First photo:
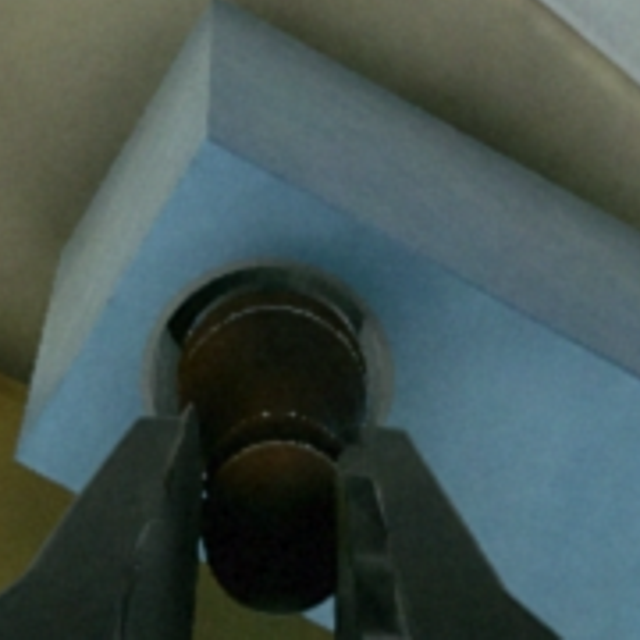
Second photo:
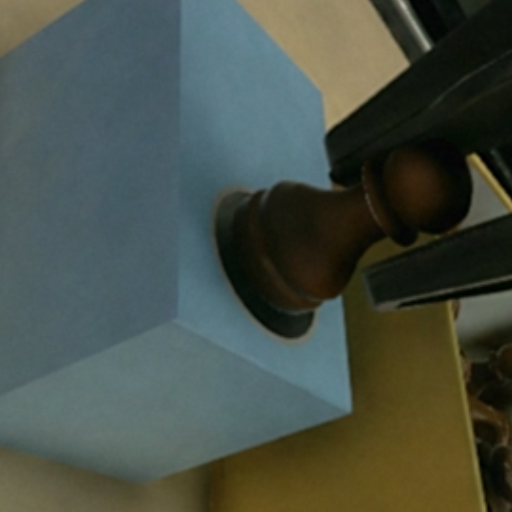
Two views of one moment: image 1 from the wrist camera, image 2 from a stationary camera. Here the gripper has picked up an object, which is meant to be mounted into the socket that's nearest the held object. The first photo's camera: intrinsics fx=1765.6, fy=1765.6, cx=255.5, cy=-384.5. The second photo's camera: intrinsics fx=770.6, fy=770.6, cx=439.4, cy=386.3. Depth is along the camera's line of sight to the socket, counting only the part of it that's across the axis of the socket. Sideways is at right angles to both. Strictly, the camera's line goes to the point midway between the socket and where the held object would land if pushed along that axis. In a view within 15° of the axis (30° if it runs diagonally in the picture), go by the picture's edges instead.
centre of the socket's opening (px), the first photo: (267, 379)
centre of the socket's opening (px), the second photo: (269, 265)
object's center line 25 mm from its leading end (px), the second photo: (440, 179)
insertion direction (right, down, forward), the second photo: [-0.88, 0.30, 0.37]
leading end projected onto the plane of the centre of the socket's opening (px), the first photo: (270, 353)
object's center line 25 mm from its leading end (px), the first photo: (280, 538)
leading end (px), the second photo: (269, 259)
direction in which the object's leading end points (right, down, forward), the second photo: [-0.88, 0.31, 0.37]
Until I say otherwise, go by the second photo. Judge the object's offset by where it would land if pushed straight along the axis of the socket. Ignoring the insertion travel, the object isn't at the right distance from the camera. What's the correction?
Move it farther from the camera.
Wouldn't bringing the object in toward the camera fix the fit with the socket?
No
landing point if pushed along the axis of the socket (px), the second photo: (258, 263)
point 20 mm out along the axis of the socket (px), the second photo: (400, 206)
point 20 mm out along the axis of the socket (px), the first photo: (271, 515)
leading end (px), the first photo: (270, 363)
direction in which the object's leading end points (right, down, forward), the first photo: [-0.02, -0.09, 1.00]
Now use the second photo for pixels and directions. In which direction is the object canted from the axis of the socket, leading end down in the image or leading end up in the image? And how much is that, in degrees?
down, 1°
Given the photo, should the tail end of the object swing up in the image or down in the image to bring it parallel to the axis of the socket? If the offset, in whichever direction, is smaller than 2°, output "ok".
ok
